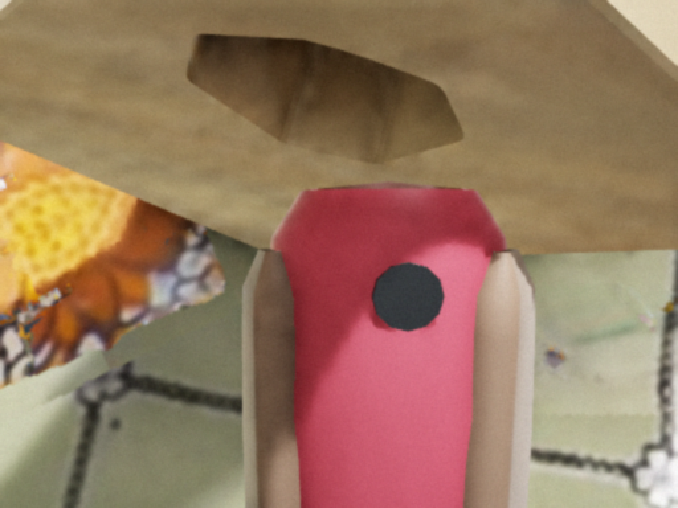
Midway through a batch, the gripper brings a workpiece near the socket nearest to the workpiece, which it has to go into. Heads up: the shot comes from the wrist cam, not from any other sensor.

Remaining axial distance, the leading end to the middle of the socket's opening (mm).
13 mm
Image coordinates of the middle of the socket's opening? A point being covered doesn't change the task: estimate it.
(322, 104)
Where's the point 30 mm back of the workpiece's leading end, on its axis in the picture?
(385, 470)
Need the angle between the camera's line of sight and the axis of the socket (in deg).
67 deg
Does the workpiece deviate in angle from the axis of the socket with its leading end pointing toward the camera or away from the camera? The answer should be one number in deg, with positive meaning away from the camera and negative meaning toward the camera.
-16
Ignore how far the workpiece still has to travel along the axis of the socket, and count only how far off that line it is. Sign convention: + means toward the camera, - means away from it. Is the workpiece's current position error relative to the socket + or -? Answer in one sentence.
The error is +.
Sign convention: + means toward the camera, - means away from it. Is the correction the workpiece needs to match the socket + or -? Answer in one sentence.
The correction is -.
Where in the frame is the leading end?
(388, 181)
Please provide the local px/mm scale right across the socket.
8.0
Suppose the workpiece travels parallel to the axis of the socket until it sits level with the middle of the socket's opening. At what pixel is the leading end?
(417, 66)
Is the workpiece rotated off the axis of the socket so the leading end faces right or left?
left
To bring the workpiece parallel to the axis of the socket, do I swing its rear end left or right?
left
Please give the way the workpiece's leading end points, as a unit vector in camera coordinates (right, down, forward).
[0.01, -1.00, -0.05]
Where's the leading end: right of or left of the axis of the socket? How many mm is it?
right, 9 mm
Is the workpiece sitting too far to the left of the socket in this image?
No
